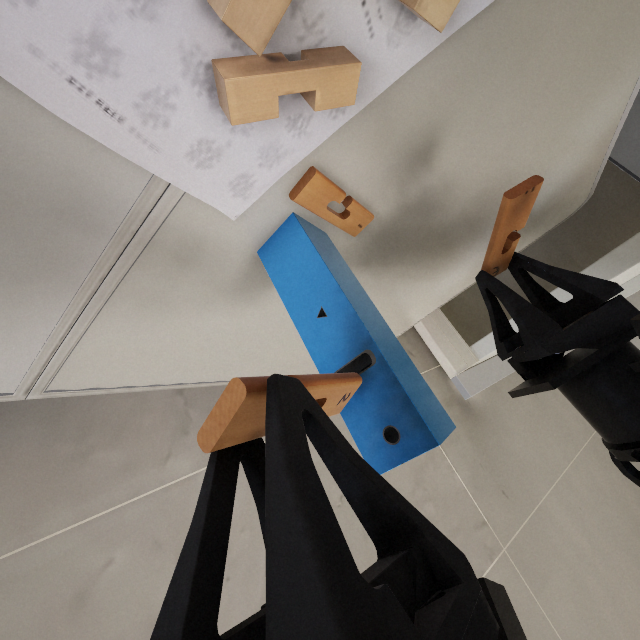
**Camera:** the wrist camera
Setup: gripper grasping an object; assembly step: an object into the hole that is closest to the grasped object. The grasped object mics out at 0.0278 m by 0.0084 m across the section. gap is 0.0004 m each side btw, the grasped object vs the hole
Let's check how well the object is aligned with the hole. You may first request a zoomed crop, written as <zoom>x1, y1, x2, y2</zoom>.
<zoom>170, 270, 460, 560</zoom>
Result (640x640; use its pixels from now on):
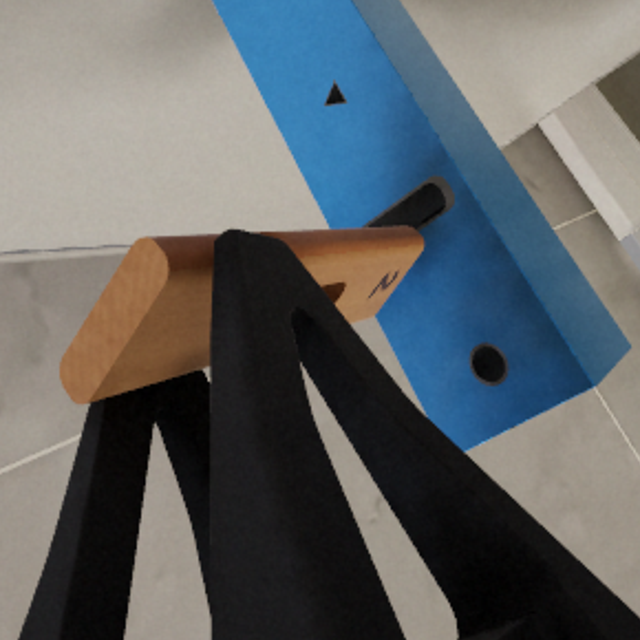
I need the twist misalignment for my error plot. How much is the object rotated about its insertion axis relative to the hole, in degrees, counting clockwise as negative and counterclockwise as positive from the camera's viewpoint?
19°
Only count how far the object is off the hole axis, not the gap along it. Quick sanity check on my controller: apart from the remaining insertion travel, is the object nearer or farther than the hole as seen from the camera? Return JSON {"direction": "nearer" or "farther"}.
{"direction": "nearer"}
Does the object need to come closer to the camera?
No.
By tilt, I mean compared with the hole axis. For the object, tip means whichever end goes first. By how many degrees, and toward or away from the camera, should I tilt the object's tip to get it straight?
3 degrees, toward the camera.
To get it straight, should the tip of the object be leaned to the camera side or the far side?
Lean it 3° to the camera side.
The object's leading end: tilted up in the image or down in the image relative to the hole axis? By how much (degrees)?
down, 1 degree
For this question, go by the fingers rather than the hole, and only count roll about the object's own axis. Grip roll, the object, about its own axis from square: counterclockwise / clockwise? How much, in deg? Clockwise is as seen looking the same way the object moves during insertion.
counterclockwise, 21 degrees
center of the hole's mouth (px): (404, 218)
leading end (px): (387, 272)
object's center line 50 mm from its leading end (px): (278, 292)
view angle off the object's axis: 26 degrees
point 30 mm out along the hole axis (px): (351, 221)
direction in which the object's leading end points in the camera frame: [0.50, 0.13, 0.85]
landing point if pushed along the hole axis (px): (423, 265)
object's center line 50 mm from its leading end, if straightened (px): (266, 297)
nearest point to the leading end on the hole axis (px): (367, 220)
